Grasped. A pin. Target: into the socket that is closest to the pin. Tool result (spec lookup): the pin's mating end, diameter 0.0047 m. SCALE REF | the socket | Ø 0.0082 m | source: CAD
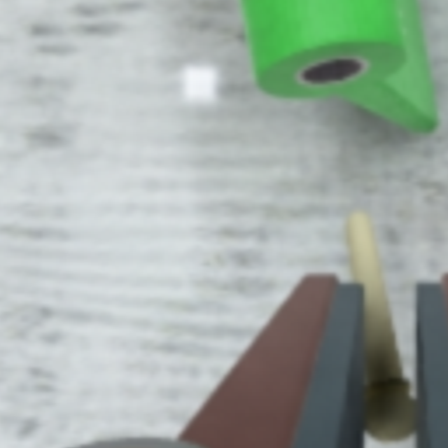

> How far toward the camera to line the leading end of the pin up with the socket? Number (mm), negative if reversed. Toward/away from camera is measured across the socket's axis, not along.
-1.8
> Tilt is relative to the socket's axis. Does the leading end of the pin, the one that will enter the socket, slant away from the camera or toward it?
away
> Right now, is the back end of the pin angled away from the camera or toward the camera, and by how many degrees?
Toward the camera, 13 degrees
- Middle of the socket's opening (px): (332, 71)
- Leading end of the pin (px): (357, 215)
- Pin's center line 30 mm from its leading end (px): (394, 440)
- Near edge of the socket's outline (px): (330, 60)
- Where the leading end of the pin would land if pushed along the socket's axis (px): (330, 67)
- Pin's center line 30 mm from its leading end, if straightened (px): (397, 442)
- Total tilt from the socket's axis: 13°
